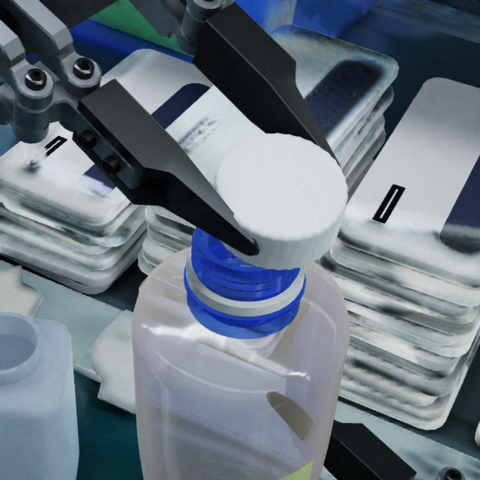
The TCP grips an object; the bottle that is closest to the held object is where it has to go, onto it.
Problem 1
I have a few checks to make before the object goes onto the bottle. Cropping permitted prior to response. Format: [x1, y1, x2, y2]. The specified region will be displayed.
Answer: [90, 70, 380, 360]
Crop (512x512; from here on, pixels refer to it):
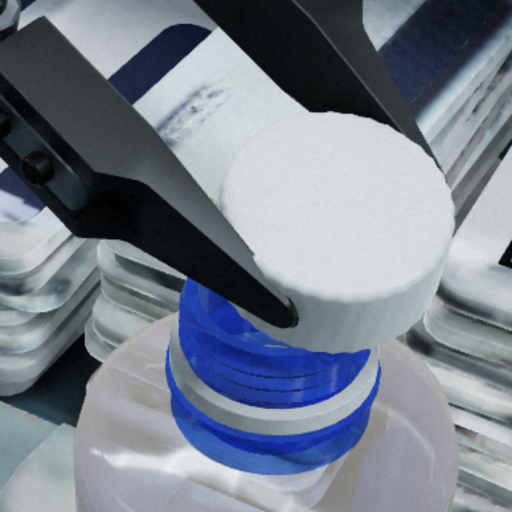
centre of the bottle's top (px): x=278, y=289
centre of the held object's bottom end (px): x=325, y=257
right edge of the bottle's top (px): x=372, y=298
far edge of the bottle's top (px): x=285, y=229
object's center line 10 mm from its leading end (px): x=334, y=220
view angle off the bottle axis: 48 degrees
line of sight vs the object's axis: 37 degrees
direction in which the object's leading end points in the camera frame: [-0.11, 0.56, 0.82]
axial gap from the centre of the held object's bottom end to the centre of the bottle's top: 6 mm
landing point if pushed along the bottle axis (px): x=323, y=284
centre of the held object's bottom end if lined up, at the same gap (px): x=281, y=262
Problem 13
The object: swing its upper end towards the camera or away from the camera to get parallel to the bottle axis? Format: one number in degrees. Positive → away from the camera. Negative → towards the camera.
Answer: 13
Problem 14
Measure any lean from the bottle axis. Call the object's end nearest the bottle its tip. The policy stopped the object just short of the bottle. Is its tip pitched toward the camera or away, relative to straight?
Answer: Its tip is pitched away from the camera.
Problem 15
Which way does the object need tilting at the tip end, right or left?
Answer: Right
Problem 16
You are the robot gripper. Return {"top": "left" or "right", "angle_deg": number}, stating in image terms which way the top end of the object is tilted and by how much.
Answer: {"top": "right", "angle_deg": 4}
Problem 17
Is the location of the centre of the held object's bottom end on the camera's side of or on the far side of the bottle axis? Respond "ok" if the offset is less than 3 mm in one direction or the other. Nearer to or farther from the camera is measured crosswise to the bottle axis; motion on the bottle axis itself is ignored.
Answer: ok
